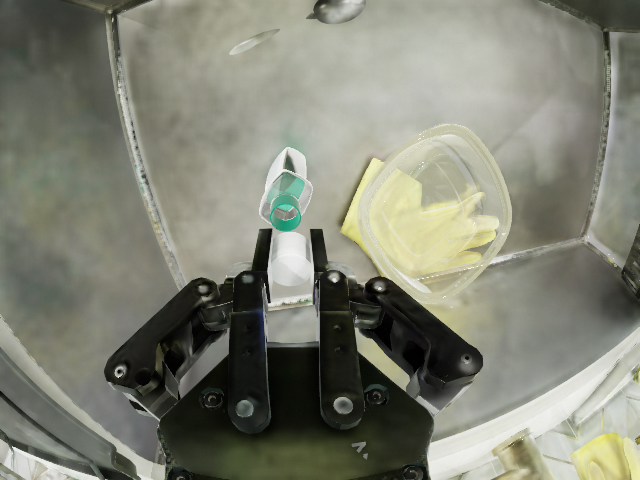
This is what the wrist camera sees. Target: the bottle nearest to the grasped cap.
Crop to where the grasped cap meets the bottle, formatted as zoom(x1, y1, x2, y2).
zoom(240, 170, 360, 290)
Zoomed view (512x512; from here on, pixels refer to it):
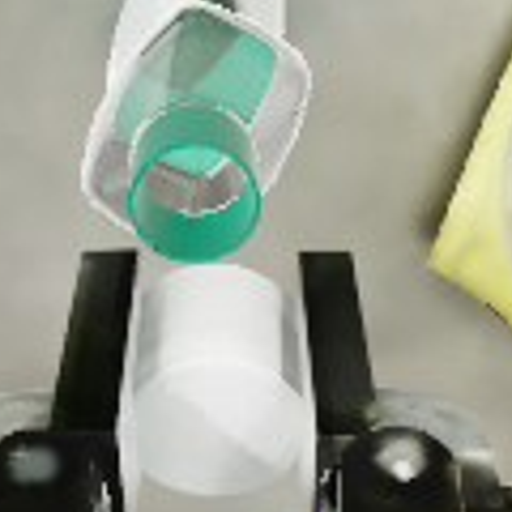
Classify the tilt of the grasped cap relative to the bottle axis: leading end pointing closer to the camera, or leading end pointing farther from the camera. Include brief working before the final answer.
Leading end at [213, 334]
10 mm back along its center line: [214, 385]
If it were straight, that would be at [214, 375]
The difference has a component of 10.1 px farther from the camera
At about 6.83 px/mm, that's 10.1 / 6.83 = 1.5 mm
Its back end leans asin(1.5 / 10) = 9° that way, so its leading end points closer to the camera
Answer: closer
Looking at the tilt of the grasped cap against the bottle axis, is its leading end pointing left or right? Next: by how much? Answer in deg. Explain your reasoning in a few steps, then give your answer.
Leading end at [213, 334]
10 mm back along its center line: [214, 385]
If it were straight, that would be at [214, 375]
The difference has a component of 0.5 px left
At about 8.07 px/mm, that's 0.5 / 8.07 = 0.1 mm
Its back end leans asin(0.1 / 10) = 1° that way, so its leading end points right
Answer: right, 1°
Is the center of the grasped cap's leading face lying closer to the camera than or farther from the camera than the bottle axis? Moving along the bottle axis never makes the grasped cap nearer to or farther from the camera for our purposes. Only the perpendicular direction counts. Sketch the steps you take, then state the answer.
Leading end at [213, 334], bottle at [194, 204]
Gap along the axis ≈ 31.1 mm
Pushed straight on, it lands at [209, 232]
Its miss has a component of 28.5 px farther from the camera
Scale that way ≈ 5.98 px/mm
Offset = 28.5 / 5.98 = 4.8 mm
Answer: farther
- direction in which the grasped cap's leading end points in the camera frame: [-0.10, -0.60, 0.79]
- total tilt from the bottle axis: 8°
